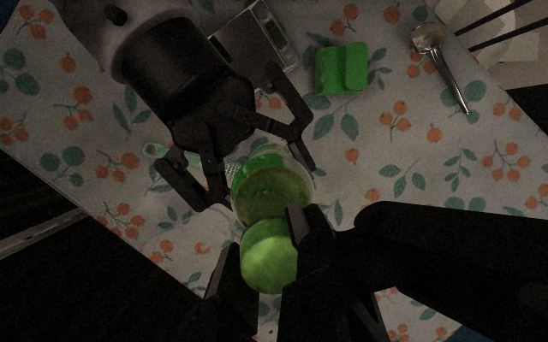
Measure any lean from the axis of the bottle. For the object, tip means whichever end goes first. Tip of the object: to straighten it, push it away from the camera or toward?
Away

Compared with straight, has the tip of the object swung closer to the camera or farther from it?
closer

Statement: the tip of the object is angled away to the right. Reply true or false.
false

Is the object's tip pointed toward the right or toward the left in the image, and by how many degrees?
Toward the left, 7°

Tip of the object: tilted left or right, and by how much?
Left by 7°

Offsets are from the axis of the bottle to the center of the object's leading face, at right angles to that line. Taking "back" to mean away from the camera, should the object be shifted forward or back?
forward

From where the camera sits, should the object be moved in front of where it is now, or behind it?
in front

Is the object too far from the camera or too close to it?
Too far from the camera, by 2.6 mm.
